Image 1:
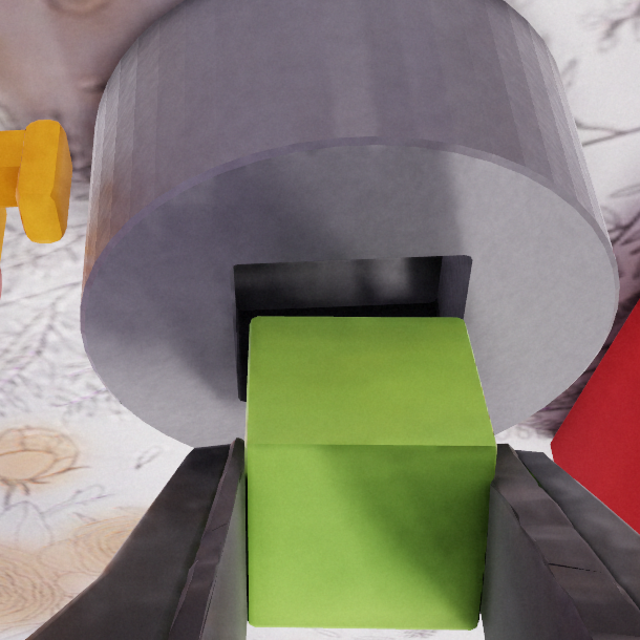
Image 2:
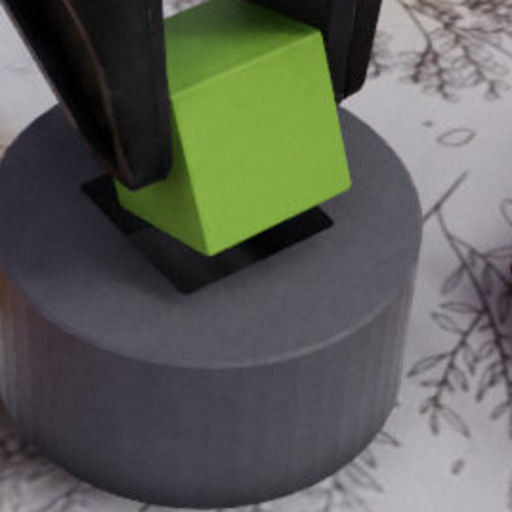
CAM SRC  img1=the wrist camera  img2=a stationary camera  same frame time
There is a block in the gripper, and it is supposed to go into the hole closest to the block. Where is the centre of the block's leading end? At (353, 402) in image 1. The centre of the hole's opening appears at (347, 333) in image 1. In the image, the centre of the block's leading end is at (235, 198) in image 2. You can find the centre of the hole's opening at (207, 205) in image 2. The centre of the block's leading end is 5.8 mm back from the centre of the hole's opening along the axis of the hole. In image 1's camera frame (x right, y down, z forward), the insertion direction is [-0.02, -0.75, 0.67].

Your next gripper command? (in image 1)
Swing the block's rear end 21° to the far side, pivoting on its leading end. Shift the block 6.1 mm to the near side. Then slide it straight in.

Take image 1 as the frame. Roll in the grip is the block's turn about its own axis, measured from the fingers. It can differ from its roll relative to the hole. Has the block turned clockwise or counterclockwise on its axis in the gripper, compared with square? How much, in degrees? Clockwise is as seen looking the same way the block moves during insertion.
1° clockwise

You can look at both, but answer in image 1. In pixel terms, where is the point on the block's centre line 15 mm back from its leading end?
(361, 481)

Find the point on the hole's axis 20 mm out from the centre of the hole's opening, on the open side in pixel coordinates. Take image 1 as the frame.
(362, 479)

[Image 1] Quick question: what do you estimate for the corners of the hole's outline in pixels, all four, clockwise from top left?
(229, 264), (473, 254), (451, 393), (238, 402)

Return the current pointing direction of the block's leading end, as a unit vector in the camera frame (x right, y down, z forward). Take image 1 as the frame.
[0.03, -0.46, 0.89]

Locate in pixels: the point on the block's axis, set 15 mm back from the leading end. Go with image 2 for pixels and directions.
(214, 105)

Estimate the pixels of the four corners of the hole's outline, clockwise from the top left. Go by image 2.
(77, 186), (228, 121), (337, 224), (183, 296)

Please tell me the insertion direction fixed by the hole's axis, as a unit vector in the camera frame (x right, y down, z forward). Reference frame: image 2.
[-0.11, 0.69, 0.71]

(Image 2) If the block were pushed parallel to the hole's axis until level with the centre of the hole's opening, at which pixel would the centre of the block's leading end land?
(233, 227)

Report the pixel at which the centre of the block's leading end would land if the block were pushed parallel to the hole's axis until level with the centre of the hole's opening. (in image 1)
(349, 363)
